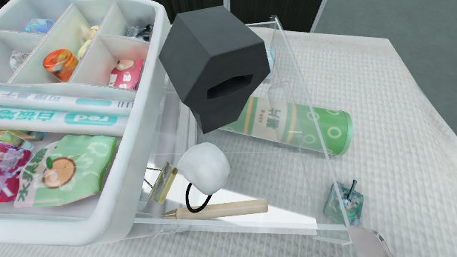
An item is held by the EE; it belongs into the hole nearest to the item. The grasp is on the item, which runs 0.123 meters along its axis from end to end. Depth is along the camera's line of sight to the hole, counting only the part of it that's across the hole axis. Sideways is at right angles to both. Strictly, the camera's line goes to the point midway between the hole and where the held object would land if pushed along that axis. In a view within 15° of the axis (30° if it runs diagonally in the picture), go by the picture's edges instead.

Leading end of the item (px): [360, 227]
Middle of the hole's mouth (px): [230, 86]
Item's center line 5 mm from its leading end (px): [367, 241]
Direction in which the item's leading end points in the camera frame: [-0.24, -0.88, 0.41]
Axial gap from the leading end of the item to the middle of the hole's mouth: 101 mm
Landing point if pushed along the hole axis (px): [233, 75]
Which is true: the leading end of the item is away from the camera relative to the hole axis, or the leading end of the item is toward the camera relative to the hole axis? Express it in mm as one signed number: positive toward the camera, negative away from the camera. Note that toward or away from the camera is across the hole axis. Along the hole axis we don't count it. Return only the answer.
9
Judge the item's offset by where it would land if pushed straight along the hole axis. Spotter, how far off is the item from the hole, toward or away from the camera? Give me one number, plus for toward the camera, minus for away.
+9 mm
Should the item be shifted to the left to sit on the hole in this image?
Yes
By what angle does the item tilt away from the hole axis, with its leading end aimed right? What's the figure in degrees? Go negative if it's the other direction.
17
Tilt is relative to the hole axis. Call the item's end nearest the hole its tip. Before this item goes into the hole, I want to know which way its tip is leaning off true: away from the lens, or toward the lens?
Toward the lens
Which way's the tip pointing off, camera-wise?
Toward the camera.
